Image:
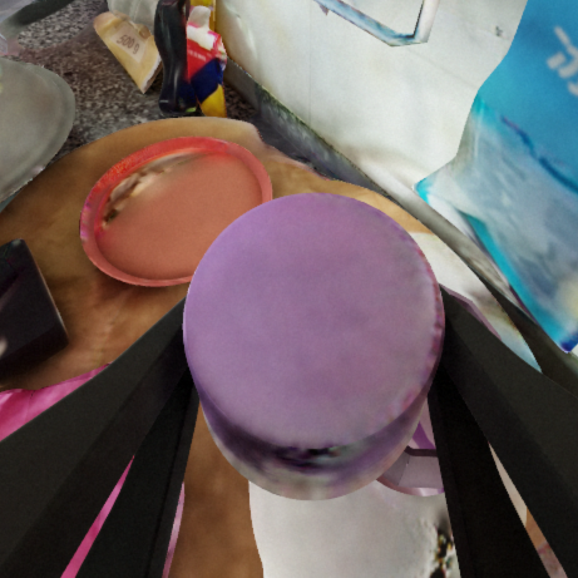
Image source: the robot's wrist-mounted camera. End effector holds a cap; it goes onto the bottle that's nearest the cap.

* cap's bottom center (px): [313, 354]
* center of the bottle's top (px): [423, 355]
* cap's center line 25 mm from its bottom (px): [314, 300]
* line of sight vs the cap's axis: 20°
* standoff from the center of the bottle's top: 15.3 mm
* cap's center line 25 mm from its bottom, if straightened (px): [315, 294]
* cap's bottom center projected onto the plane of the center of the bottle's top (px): [312, 382]
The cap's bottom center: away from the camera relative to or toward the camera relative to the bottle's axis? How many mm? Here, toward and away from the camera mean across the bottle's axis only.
toward, 14.0 mm
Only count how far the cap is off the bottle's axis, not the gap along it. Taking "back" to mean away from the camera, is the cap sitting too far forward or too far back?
too far forward
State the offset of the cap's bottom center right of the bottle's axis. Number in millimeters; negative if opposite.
-24.6
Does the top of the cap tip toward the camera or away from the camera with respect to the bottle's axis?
toward
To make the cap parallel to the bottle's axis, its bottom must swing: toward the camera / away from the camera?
toward
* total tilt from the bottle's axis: 3°
